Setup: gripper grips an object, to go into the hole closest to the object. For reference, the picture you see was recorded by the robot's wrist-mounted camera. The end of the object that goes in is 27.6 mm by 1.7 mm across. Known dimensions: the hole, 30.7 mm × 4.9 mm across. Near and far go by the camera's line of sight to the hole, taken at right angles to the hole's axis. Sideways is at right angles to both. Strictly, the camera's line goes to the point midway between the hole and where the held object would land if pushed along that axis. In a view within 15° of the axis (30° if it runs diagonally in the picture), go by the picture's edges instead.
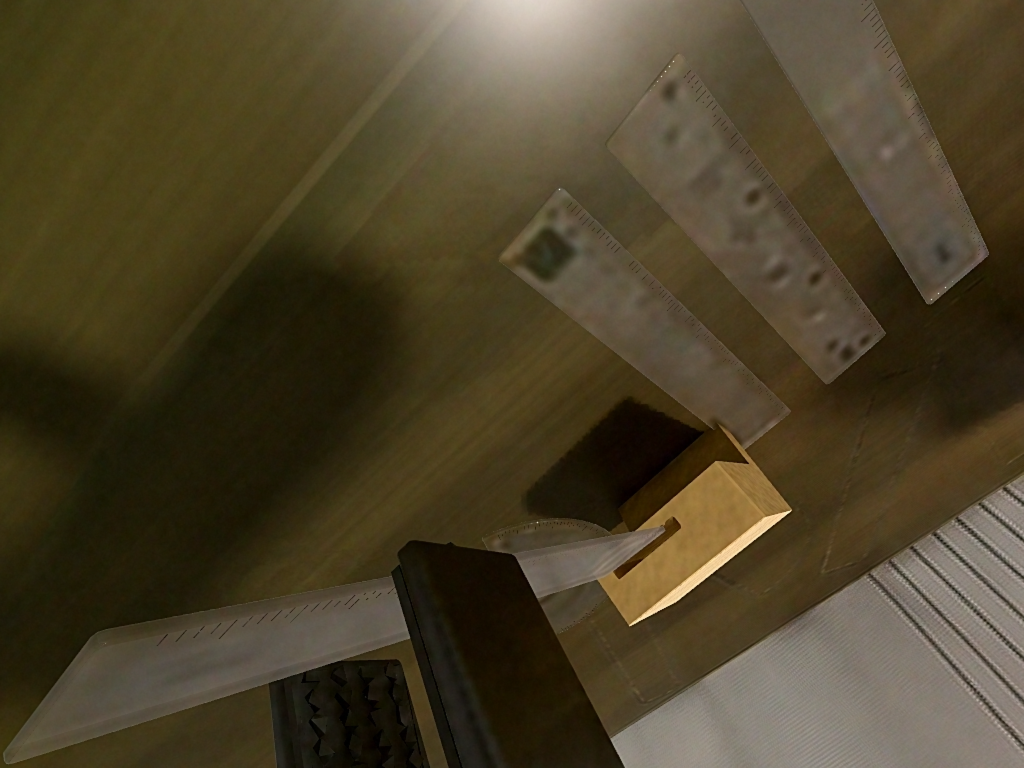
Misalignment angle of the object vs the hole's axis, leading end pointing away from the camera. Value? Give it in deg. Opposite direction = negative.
-1

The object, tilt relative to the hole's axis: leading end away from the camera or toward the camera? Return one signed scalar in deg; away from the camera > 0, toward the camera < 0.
-1

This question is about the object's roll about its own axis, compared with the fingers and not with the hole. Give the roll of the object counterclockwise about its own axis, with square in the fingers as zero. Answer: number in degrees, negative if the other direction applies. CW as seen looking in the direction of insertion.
-1

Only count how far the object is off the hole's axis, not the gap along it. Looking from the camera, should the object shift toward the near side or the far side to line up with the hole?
Far side

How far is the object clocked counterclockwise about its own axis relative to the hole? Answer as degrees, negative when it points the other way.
-3

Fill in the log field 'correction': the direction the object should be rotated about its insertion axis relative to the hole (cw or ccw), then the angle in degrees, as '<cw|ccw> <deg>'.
ccw 3
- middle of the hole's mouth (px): x=645, y=548
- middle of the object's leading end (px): x=634, y=551
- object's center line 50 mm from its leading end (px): x=557, y=571
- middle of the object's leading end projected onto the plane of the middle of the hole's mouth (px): x=650, y=547
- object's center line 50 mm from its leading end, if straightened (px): x=560, y=571
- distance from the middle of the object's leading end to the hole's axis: 1.9 mm
